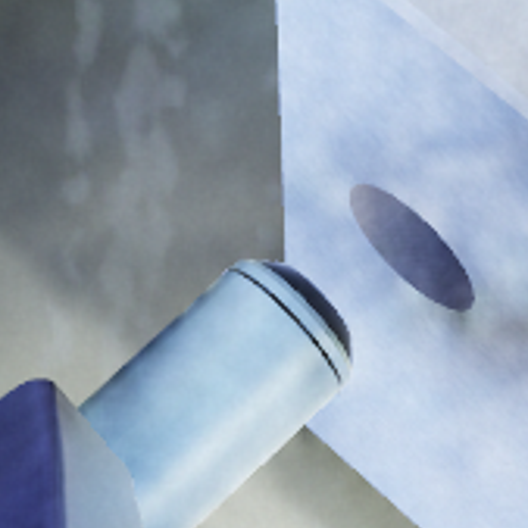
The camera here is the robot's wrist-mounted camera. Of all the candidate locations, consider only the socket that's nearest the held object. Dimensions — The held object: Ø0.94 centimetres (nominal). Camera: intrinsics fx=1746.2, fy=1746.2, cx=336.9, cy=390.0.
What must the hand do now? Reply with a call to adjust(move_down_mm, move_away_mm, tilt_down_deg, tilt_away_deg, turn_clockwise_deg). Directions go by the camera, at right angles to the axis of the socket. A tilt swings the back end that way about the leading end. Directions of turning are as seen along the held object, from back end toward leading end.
adjust(1.7, 4.3, 1, -3, 0)
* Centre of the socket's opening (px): (410, 248)
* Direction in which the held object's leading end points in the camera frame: [0.71, -0.67, 0.21]
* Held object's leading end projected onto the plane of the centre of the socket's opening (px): (408, 210)
